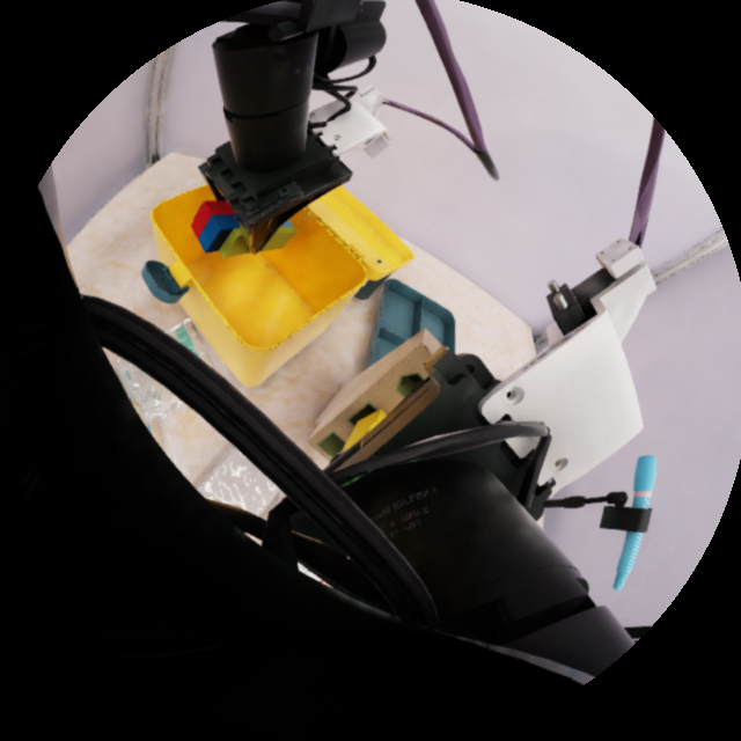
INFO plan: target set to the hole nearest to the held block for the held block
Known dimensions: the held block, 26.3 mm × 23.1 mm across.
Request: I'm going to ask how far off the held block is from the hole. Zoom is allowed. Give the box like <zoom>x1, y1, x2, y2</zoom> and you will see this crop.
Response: <zoom>320, 360, 440, 480</zoom>
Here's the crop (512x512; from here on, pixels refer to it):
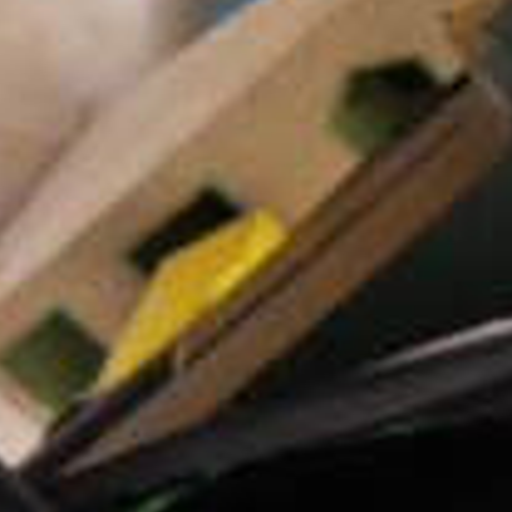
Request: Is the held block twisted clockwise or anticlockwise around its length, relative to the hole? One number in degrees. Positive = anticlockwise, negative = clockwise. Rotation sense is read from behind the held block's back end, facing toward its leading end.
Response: -9
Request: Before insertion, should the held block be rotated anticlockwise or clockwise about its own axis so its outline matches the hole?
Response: Anticlockwise
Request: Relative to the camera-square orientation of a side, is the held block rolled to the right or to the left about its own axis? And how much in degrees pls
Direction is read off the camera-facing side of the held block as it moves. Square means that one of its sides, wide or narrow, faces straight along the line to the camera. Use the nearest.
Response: Right, 35 deg
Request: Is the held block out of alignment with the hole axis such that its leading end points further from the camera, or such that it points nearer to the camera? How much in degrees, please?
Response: Further, 1 deg
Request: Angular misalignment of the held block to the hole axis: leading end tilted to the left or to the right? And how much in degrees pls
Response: 0 deg
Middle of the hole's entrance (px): [209, 261]
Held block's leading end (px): [246, 275]
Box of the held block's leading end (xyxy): [161, 204, 333, 340]
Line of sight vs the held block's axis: 38 deg
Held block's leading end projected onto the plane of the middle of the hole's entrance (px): [247, 274]
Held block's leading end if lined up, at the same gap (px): [209, 263]
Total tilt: 1 deg
